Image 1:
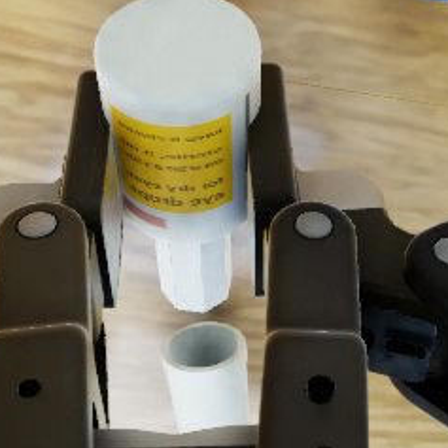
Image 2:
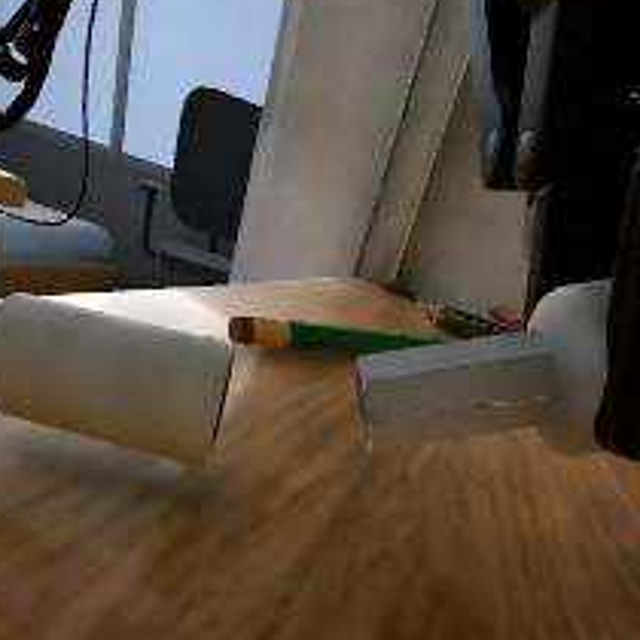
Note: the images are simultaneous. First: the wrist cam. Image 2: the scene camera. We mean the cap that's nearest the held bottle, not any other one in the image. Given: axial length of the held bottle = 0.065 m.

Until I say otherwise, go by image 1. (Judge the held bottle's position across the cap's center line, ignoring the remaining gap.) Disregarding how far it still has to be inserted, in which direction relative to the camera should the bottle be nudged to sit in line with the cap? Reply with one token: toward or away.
away

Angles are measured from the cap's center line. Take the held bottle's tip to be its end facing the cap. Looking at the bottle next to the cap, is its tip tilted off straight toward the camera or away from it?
Its tip is tilted off away from the camera.

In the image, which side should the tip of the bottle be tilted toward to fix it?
Right
